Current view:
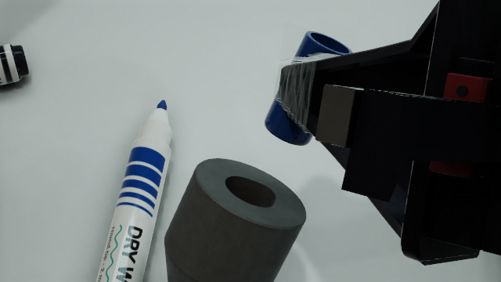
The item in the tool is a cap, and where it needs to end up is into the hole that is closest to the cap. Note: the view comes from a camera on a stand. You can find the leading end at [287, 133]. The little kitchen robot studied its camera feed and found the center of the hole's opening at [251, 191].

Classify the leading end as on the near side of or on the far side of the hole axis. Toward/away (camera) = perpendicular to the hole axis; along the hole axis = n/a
Far side
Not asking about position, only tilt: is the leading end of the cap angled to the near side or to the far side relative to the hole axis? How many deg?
0 deg
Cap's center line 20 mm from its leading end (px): [316, 75]
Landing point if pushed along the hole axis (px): [260, 187]
